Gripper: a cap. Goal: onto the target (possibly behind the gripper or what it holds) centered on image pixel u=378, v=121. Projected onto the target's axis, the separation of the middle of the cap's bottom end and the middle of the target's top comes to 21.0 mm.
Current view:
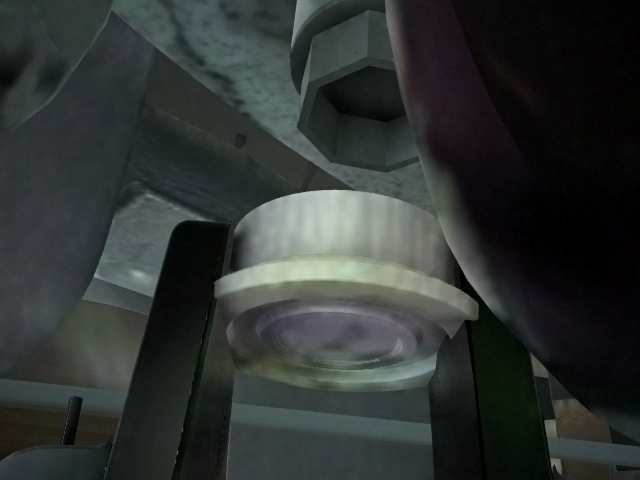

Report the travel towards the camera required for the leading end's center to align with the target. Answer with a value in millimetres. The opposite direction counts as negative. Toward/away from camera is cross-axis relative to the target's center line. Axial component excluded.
+1.7

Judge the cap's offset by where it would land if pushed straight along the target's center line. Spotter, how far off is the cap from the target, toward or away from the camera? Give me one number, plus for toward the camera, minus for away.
-1.7 mm

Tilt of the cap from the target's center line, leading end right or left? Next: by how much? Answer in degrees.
0°

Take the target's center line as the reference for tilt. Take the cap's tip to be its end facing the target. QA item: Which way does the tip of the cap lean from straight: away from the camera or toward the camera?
The tip leans 2° toward the camera.

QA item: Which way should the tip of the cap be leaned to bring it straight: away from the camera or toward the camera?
The tip should be leaned 2° away from the camera.

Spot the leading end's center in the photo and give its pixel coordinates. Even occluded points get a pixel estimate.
(343, 251)

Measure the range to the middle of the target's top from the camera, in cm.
9.5 cm

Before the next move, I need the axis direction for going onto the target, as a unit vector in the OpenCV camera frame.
[0.06, -0.84, 0.54]

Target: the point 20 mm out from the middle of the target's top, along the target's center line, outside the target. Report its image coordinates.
(375, 238)

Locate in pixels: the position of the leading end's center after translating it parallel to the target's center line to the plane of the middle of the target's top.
(349, 128)

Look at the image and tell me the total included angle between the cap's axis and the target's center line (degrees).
2°
